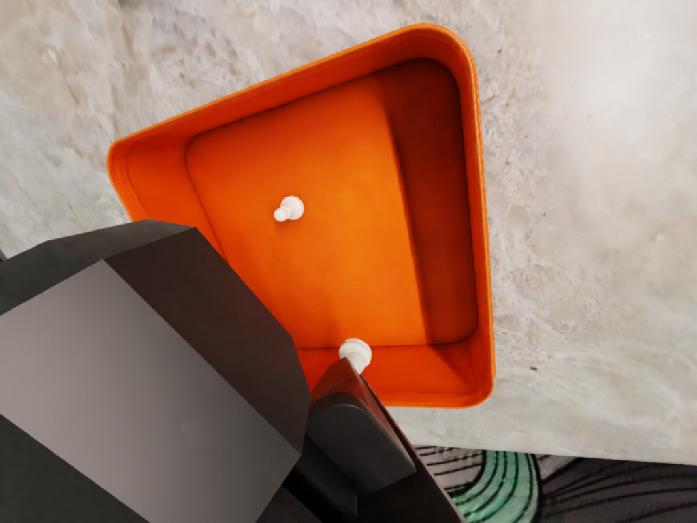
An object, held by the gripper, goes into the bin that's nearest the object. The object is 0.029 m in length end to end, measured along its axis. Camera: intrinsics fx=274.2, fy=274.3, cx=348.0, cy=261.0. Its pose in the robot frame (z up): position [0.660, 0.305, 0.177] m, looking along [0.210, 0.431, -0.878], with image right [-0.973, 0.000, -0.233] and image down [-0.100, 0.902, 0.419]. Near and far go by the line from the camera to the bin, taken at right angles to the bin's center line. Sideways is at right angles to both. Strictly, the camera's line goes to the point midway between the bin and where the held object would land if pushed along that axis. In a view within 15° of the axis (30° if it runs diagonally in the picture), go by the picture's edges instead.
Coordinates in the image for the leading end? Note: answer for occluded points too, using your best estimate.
(356, 349)

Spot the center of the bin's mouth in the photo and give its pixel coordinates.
(300, 284)

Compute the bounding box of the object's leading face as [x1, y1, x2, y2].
[342, 337, 372, 360]

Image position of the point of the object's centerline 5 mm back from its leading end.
(354, 356)

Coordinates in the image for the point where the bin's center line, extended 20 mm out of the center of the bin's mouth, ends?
(284, 305)

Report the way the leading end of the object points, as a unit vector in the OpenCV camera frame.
[0.30, -0.47, 0.83]

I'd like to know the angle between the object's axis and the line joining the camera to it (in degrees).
49°

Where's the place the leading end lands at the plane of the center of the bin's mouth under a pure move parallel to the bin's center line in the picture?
(357, 348)

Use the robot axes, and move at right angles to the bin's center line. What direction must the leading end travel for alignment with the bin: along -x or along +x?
+x

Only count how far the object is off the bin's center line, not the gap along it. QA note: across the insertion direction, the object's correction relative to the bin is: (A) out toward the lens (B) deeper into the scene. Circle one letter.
A

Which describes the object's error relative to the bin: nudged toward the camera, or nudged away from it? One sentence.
It's nudged away from the camera.

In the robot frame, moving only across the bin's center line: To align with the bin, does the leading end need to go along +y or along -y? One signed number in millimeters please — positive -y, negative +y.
37.4

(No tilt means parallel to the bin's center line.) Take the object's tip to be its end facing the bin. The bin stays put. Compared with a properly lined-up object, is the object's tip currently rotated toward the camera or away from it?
The tip is rotated 5° toward the camera.

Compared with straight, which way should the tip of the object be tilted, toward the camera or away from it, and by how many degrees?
Away from the camera, 5°

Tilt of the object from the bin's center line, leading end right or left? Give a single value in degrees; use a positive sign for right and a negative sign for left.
2

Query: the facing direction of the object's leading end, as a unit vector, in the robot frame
[-0.07, -0.06, -1.00]

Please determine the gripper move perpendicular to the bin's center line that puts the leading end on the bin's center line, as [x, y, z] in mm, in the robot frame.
[30.9, -37.4, 0.0]

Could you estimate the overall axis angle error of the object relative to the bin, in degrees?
5°
